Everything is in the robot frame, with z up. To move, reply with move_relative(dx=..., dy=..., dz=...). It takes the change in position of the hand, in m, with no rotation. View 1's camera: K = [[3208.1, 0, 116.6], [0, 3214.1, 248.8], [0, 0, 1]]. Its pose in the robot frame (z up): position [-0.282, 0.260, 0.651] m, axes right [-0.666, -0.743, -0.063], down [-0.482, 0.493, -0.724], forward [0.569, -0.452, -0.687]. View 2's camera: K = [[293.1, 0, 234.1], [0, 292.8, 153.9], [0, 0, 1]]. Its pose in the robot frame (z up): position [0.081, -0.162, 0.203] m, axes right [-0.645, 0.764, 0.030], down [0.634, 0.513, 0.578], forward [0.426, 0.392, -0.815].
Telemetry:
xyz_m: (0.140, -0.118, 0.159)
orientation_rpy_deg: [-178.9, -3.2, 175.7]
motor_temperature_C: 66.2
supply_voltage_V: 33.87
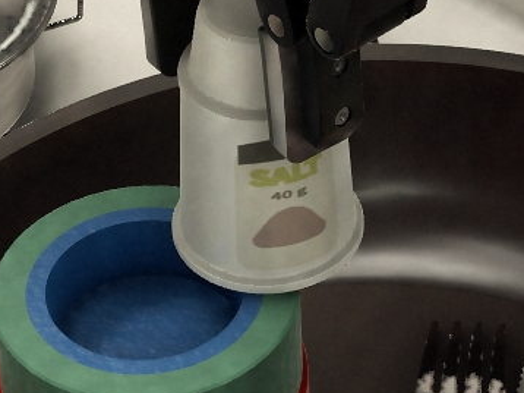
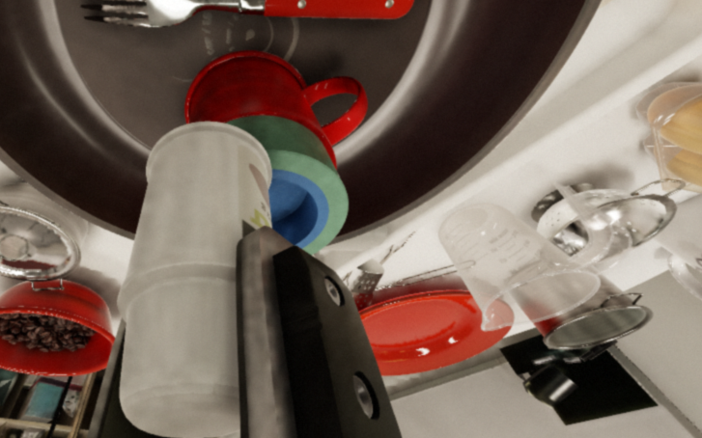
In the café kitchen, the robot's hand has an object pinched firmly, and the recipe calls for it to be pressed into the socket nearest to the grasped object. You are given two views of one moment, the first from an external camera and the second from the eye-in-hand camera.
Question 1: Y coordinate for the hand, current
-0.118 m

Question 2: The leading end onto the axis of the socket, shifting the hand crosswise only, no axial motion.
move_relative(dx=0.007, dy=0.034, dz=0.000)
